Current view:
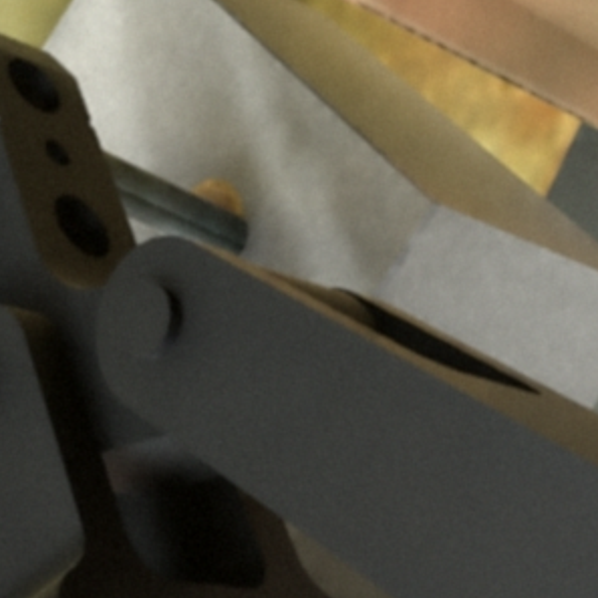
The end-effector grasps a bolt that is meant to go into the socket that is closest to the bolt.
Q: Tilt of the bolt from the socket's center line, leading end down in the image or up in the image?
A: down
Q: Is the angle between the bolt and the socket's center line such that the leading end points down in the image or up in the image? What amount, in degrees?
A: down, 3.6 deg
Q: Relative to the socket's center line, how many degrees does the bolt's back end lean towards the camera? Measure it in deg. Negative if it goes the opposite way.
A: -0.3
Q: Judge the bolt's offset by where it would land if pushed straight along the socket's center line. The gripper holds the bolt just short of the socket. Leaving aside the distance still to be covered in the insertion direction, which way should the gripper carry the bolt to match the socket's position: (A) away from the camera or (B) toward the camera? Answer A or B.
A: A
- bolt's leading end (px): [231, 238]
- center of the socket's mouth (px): [206, 228]
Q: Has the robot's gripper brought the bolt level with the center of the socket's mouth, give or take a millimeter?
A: yes
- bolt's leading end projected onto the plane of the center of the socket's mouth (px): [232, 238]
